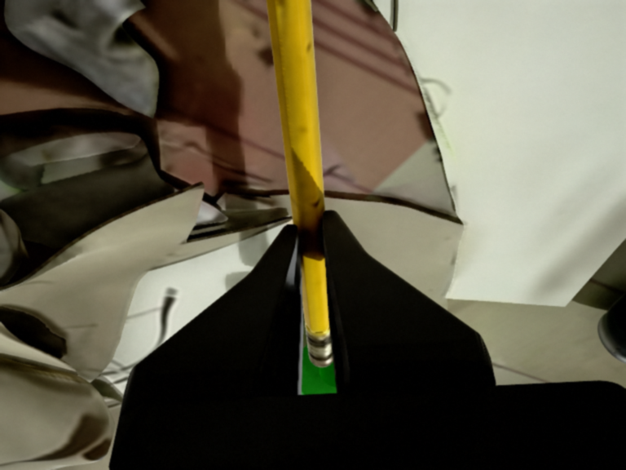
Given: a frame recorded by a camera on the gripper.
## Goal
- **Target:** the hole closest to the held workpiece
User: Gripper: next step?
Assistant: Shift the held workpiece 4.9 mm right. Then slide it straight in.
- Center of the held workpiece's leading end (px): (322, 356)
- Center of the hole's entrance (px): (339, 369)
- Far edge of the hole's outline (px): (337, 351)
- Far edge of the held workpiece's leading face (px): (321, 345)
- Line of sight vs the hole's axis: 29 deg
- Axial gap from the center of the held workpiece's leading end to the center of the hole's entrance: 9.1 mm
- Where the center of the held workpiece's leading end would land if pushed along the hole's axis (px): (323, 371)
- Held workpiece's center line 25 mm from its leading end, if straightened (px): (317, 310)
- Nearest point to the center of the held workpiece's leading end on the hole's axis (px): (338, 354)
